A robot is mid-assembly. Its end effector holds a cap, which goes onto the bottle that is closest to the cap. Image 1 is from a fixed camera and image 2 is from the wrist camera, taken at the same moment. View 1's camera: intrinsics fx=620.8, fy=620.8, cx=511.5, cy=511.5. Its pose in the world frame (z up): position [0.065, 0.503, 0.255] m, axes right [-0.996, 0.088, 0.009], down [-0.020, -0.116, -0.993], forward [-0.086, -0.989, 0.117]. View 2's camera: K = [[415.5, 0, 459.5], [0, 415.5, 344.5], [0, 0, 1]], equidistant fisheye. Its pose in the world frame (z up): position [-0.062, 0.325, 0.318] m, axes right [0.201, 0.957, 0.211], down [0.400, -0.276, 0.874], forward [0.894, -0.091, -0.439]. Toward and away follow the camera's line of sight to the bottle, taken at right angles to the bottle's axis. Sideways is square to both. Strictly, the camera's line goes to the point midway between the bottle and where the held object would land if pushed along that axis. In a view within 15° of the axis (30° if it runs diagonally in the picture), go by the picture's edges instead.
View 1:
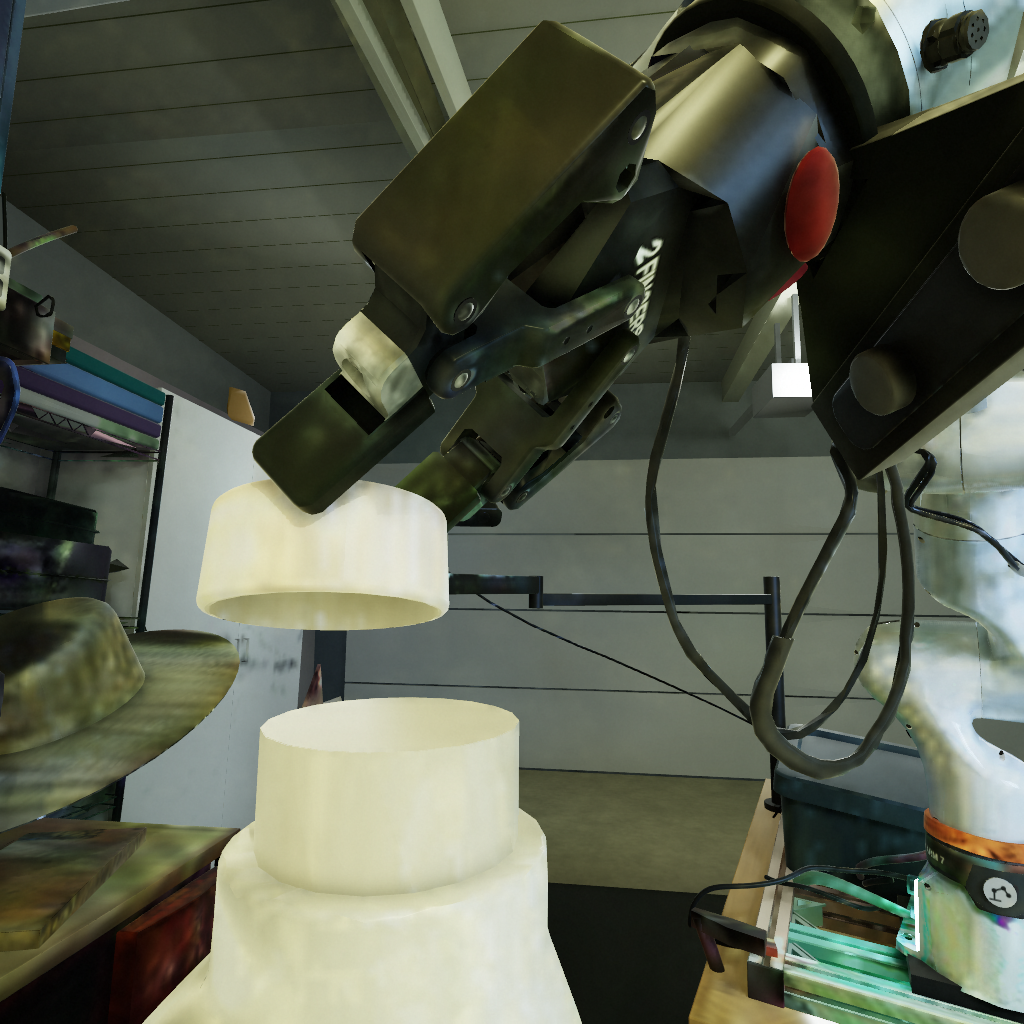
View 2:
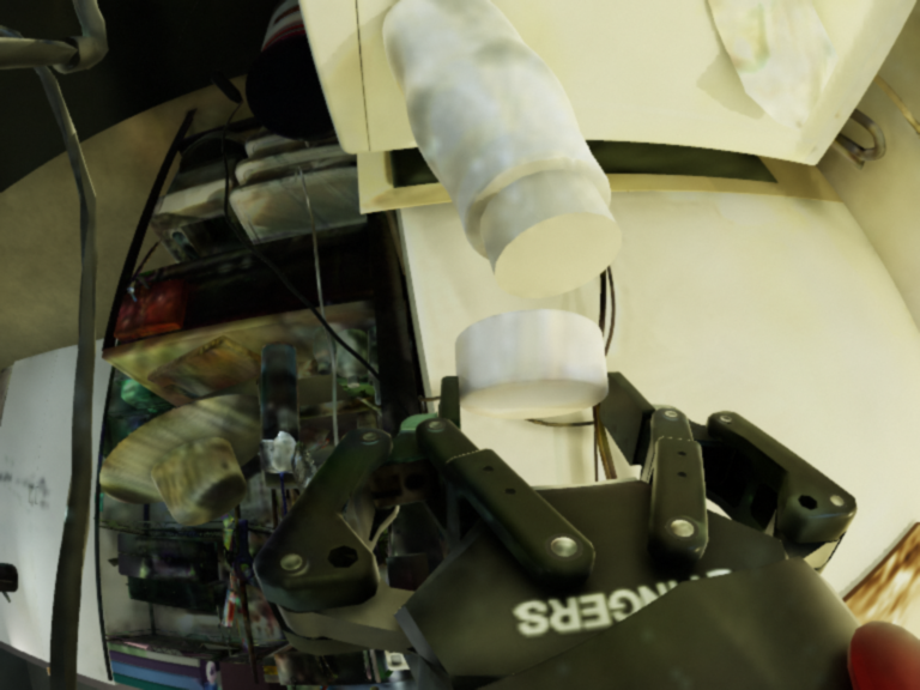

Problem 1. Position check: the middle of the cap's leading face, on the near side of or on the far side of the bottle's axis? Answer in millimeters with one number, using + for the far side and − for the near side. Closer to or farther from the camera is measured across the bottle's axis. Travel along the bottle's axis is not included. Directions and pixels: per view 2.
+16.0
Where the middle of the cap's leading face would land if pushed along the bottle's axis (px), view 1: [324, 702]
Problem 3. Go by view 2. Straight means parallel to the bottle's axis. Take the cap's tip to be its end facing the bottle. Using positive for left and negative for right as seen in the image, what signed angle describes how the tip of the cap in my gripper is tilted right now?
-12°
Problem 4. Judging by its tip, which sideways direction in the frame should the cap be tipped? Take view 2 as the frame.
Left
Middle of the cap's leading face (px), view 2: [528, 341]
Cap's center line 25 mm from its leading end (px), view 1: [334, 522]
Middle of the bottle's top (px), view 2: [560, 260]
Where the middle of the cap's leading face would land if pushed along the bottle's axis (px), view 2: [514, 298]
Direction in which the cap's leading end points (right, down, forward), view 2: [-0.01, -0.92, 0.39]
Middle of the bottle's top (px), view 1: [394, 719]
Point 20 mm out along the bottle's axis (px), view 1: [397, 628]
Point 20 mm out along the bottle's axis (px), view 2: [577, 300]
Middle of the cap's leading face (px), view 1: [328, 614]
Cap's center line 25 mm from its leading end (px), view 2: [532, 399]
